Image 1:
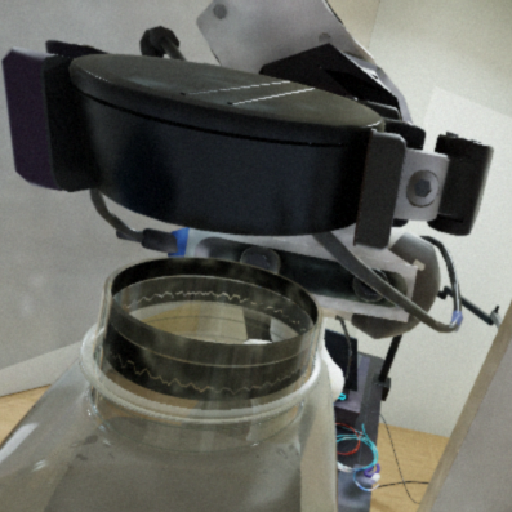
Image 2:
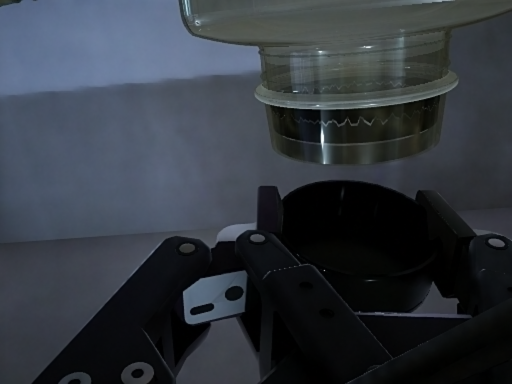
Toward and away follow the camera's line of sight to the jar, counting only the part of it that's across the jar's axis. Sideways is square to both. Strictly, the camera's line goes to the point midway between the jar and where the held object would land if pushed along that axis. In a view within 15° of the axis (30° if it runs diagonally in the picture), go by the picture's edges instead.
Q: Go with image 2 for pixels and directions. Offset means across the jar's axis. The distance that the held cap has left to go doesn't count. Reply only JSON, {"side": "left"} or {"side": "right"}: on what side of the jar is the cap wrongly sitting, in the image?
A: {"side": "right"}
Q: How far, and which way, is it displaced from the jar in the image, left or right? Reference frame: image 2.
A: 0.8 mm right
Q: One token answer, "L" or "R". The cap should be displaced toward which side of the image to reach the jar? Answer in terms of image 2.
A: L
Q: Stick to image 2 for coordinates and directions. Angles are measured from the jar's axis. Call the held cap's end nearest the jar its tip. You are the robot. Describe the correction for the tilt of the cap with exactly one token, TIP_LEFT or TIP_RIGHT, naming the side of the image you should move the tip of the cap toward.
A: TIP_LEFT
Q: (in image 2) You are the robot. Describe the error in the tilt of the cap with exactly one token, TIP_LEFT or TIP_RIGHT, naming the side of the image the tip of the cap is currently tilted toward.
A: TIP_RIGHT
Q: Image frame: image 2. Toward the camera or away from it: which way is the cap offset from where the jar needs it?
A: Away
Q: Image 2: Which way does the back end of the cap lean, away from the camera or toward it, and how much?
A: Away from the camera, 7.7 degrees.
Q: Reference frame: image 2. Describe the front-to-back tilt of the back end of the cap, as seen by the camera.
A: Leaning away from the camera
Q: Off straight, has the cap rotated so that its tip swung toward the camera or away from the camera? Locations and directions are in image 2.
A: Toward the camera
